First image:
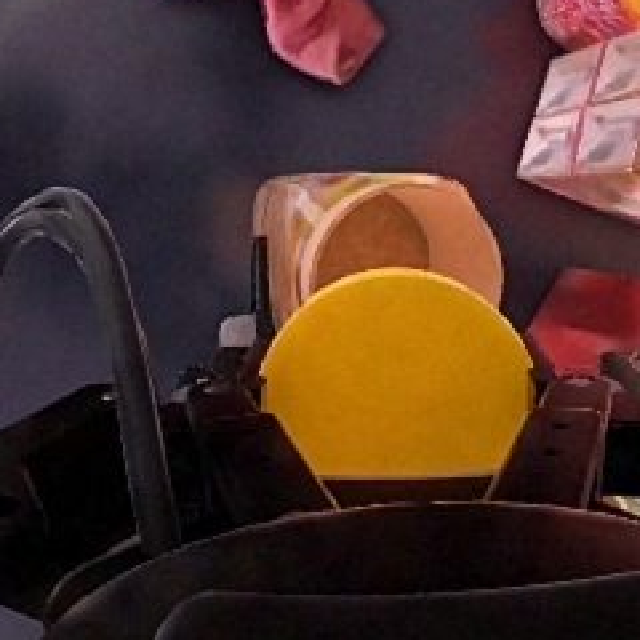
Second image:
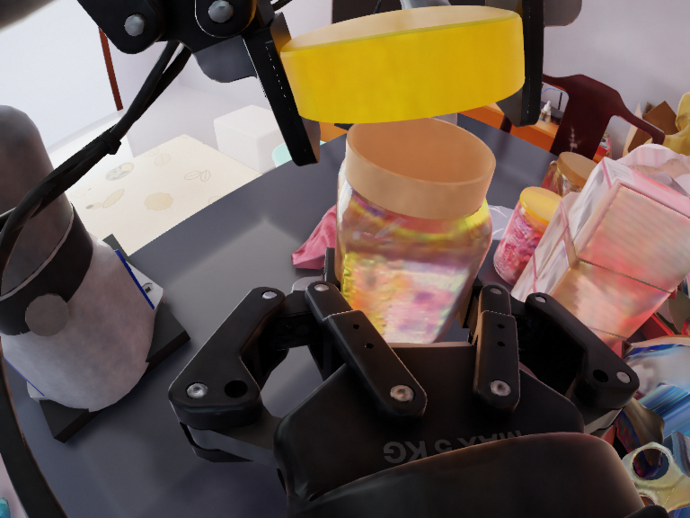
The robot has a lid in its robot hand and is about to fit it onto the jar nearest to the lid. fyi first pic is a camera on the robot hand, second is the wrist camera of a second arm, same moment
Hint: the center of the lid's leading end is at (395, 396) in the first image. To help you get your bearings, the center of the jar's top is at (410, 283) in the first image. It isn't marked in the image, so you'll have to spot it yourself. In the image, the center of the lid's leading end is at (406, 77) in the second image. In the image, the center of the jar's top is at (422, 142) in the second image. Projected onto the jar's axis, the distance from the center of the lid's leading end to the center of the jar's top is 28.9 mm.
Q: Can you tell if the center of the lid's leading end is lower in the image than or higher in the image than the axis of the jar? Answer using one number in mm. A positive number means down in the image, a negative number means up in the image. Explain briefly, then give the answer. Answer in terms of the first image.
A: Leading end at (395, 396), jar at (410, 283)
Gap along the axis ≈ 28.9 mm
Pushed straight on, it lands at (362, 366)
Its miss has a component of 80.3 px down in the image
Scale that way ≈ 3.71 px/mm
Offset = 80.3 / 3.71 = 21.6 mm
So: 21.6

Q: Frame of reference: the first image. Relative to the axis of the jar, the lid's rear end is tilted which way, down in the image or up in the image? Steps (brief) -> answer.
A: Leading end at (395, 396)
10 mm back along its center line: (396, 407)
If it were straight, that would be at (409, 408)
The difference has a component of 1.5 px up in the image
At about 4.41 px/mm, that's 1.5 / 4.41 = 0.3 mm
Its rear end leans asin(0.3 / 10) = 2° that way, so its leading end points down in the image
So: Up

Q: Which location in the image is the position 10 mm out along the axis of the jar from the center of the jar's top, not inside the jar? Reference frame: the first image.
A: (423, 288)

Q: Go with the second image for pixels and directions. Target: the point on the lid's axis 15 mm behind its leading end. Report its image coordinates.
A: (395, 21)

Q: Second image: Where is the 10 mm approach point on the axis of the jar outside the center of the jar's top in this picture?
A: (427, 116)

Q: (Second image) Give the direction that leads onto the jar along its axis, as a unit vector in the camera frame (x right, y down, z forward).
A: [-0.04, 0.69, 0.72]

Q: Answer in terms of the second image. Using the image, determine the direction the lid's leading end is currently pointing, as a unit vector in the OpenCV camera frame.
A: [0.24, 0.70, 0.68]

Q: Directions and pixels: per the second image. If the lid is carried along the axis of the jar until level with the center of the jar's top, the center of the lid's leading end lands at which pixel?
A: (393, 171)

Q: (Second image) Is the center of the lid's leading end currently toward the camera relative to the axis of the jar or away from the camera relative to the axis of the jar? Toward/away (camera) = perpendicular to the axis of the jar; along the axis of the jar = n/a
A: Toward
